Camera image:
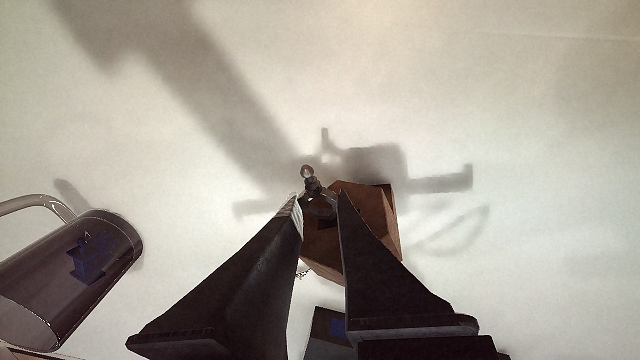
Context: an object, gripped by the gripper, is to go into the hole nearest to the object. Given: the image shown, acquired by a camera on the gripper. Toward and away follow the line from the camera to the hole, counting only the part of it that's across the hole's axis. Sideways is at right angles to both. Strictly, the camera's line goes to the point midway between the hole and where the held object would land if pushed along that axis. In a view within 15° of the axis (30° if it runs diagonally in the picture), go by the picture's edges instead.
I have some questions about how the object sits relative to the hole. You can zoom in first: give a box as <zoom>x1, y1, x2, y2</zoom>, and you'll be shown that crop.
<zoom>250, 140, 370, 260</zoom>
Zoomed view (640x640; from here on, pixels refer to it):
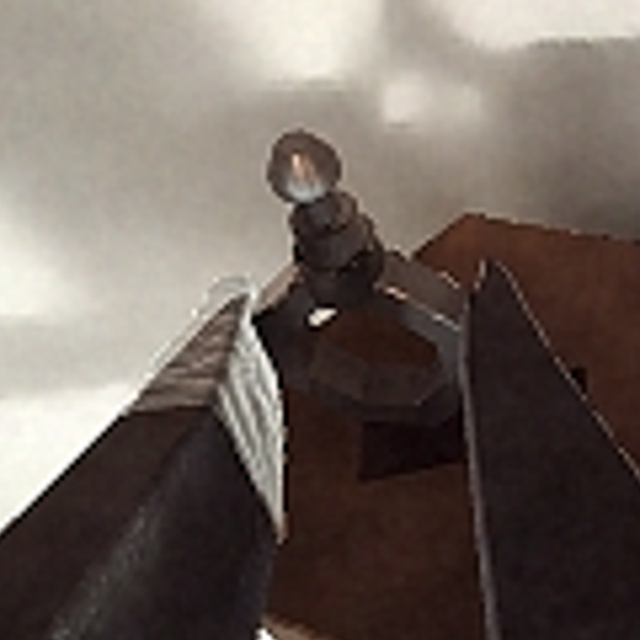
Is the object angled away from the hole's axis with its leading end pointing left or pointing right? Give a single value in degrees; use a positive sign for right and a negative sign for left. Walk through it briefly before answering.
Leading end at (402, 405)
30 mm back along its center line: (314, 196)
If it were straight, that would be at (258, 214)
The difference has a component of 56.0 px right
At about 12.0 px/mm, that's 56.0 / 12.0 = 4.7 mm
Its rear end leans asin(4.7 / 30) = 9° that way, so its leading end points left
Answer: -9
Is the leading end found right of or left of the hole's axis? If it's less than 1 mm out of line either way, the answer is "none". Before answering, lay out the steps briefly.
Leading end at (402, 405), hole at (470, 425)
Gap along the axis ≈ 7.3 mm
Pushed straight in, it lands at (431, 444)
Its miss has a component of 43.0 px left
Scale that way ≈ 9.99 px/mm
Offset = 43.0 / 9.99 = 4.3 mm
Answer: Left
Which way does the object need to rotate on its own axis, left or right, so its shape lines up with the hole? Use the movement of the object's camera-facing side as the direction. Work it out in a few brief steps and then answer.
Across its leading end, its midline runs from (346, 402) to (460, 408)
Matched to the hole, that would run from (344, 413) to (461, 397)
So it's rolled about 13° left
Answer: Right
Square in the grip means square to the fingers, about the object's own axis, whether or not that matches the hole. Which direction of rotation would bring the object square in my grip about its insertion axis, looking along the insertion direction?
Counterclockwise
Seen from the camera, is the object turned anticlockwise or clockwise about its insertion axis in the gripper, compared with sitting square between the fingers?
Clockwise
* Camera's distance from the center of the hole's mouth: 15.1 cm
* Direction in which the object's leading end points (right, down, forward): [0.26, 0.67, 0.70]
